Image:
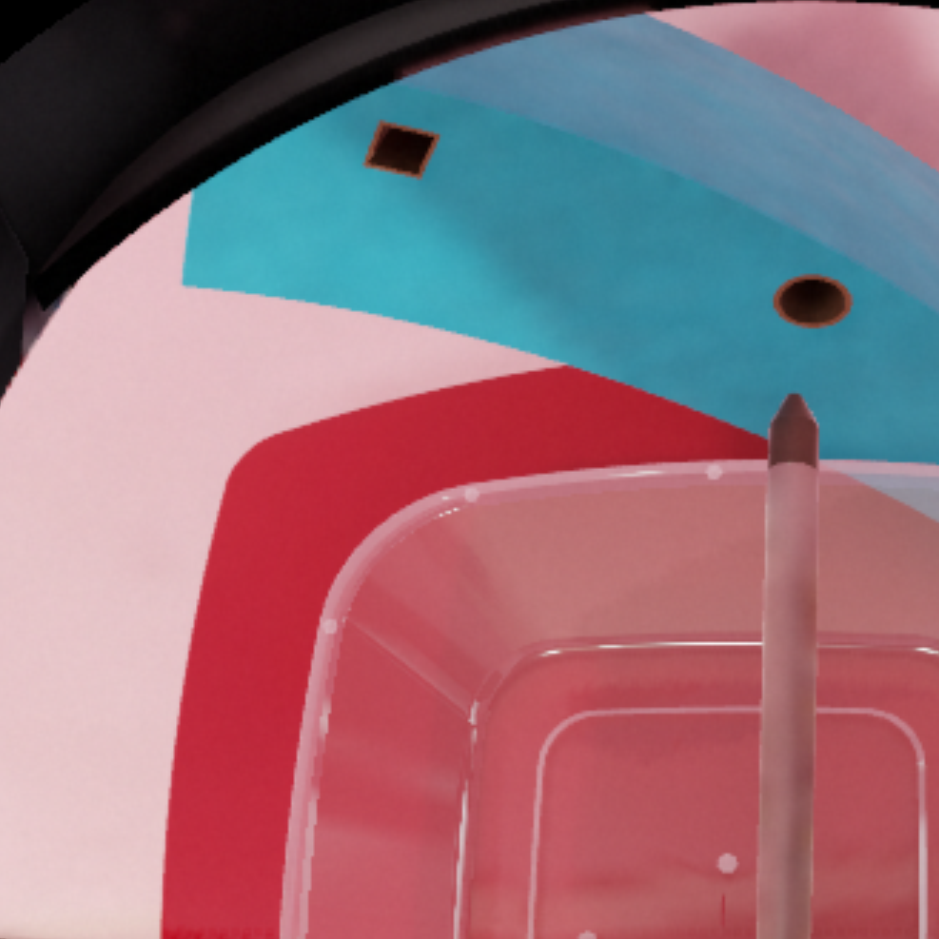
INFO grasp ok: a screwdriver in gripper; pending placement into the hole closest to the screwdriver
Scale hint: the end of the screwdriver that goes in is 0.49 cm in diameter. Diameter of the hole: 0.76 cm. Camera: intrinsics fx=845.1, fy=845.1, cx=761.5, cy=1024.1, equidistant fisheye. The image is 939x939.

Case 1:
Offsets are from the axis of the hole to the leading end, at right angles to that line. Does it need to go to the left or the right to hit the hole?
right

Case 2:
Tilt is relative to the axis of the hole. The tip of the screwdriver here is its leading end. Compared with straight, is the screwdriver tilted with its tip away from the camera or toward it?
It's tilted with its tip toward the camera.

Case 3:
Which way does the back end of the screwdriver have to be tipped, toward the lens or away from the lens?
Toward the lens

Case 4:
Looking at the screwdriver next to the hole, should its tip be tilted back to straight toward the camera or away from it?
Its tip should be tilted back away from the camera.

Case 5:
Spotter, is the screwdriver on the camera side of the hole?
Yes

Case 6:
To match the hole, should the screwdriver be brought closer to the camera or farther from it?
Farther
